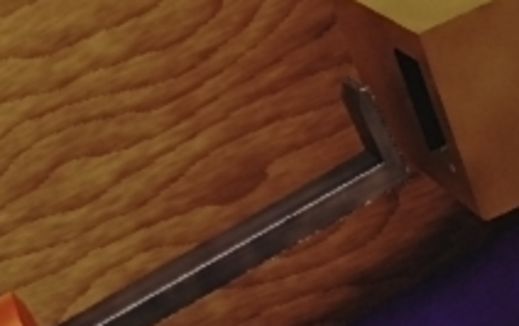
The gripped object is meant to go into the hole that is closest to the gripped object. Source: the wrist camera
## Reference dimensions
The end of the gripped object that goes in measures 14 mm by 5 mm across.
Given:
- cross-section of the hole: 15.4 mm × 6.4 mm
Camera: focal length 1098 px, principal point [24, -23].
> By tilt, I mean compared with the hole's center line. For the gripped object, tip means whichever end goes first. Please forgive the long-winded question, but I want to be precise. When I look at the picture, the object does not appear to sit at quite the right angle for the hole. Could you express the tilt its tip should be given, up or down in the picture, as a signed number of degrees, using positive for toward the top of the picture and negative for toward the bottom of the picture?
-5°
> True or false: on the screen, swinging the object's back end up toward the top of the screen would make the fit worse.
False
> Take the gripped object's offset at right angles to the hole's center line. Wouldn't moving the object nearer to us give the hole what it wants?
Yes
